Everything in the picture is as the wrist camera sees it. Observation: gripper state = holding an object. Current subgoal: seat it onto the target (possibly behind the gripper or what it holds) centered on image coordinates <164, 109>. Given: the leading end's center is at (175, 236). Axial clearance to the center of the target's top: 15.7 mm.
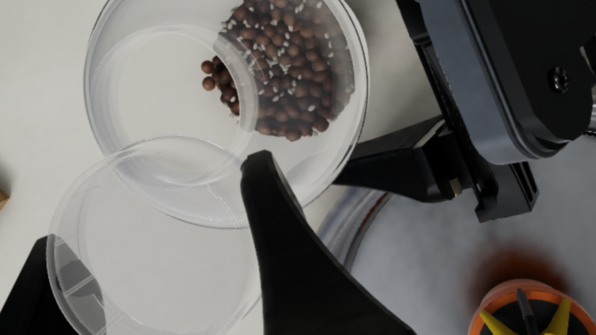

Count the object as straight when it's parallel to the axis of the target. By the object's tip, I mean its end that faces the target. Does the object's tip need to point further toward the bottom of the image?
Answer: No
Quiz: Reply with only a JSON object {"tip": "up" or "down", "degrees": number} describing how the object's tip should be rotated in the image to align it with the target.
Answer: {"tip": "up", "degrees": 6.6}
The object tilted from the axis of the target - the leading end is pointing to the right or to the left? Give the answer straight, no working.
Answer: left
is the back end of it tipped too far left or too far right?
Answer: right
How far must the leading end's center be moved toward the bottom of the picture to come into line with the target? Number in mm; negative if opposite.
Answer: -27
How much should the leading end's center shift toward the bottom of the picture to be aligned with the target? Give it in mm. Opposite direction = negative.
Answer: -27
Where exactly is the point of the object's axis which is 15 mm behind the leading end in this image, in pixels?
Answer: (158, 249)
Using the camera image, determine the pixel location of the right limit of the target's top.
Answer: (246, 112)
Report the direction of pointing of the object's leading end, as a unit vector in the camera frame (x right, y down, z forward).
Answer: [0.22, 0.01, 0.98]
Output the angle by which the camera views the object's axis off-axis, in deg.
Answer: 17.3
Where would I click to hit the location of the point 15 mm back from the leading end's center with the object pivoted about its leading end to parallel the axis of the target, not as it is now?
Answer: (154, 257)
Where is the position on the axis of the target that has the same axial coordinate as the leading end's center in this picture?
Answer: (142, 118)
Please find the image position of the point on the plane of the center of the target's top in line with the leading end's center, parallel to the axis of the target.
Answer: (194, 218)
